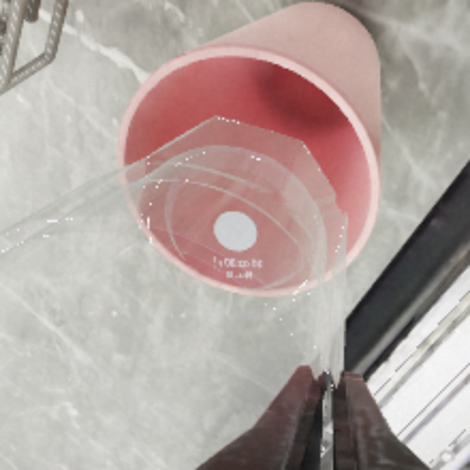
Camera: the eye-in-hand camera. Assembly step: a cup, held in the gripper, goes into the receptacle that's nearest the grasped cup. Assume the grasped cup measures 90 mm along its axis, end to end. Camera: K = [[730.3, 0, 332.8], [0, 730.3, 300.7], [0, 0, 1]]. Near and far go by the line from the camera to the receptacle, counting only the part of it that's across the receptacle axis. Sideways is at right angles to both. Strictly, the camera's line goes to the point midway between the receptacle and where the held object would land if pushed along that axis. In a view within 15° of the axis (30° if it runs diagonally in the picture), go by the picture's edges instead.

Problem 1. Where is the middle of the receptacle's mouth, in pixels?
(245, 184)
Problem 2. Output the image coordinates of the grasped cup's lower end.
(240, 222)
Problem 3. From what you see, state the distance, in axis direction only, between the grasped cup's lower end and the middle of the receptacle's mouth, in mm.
21
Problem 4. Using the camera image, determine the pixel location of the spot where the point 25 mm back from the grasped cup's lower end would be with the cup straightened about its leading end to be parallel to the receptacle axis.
(216, 264)
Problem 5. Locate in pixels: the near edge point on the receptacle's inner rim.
(307, 79)
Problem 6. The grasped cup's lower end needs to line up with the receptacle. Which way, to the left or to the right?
left
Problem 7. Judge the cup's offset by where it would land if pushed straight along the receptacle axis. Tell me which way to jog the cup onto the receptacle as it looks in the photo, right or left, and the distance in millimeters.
Left, 5 millimeters
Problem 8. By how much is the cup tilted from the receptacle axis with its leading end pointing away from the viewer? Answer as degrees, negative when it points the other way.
4
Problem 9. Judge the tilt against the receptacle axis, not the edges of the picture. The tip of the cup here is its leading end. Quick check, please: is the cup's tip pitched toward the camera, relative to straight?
No
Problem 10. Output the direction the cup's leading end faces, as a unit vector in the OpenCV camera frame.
[0.13, -0.51, 0.85]
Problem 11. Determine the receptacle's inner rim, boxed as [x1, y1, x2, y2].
[125, 56, 371, 290]
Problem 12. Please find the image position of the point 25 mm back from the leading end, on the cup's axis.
(218, 260)
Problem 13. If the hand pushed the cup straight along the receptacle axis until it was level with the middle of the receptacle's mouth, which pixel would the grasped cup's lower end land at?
(257, 192)
